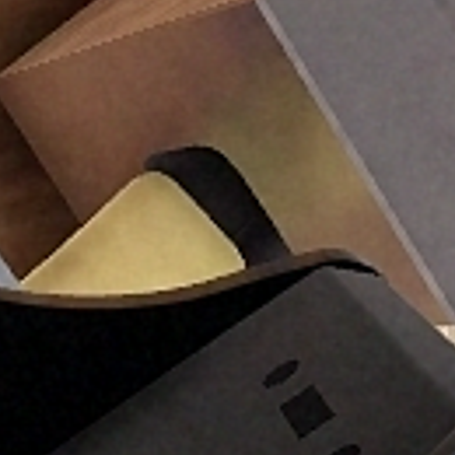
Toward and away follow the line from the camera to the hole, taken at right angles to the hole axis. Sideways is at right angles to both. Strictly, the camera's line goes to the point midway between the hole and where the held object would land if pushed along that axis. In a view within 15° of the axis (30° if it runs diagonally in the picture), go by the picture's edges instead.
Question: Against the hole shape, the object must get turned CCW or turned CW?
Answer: CW

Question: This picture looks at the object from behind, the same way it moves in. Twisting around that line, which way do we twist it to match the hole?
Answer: Clockwise.

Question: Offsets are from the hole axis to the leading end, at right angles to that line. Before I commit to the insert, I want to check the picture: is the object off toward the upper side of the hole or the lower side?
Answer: It's off toward the upper side in the picture.

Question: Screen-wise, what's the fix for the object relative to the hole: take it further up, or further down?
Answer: Take it further down on the screen.

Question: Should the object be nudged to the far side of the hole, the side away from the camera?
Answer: Yes
